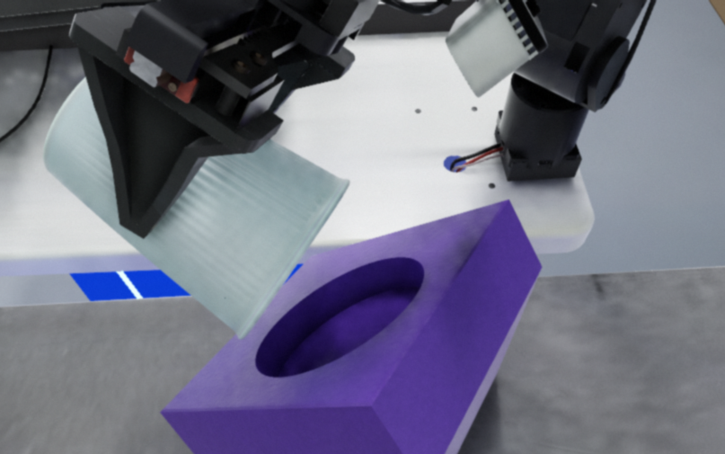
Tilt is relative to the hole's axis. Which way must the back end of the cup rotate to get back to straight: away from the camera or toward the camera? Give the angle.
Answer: Toward the camera, 13°
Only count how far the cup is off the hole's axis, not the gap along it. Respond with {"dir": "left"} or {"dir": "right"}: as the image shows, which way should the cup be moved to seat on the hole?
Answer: {"dir": "right"}
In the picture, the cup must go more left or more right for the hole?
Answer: More right
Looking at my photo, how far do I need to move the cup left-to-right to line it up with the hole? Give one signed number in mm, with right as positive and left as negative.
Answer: +2.7 mm
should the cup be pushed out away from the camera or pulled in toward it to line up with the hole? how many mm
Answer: pushed out away from the camera, 6.9 mm
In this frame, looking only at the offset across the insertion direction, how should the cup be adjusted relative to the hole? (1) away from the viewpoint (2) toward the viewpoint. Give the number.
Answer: 1
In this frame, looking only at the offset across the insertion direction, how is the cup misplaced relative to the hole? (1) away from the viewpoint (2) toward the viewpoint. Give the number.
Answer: 2
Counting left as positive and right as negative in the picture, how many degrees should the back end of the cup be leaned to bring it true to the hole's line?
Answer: -23°
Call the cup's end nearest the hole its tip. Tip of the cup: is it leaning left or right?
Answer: Right.
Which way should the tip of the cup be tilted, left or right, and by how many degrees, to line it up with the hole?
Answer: Left, 23 degrees
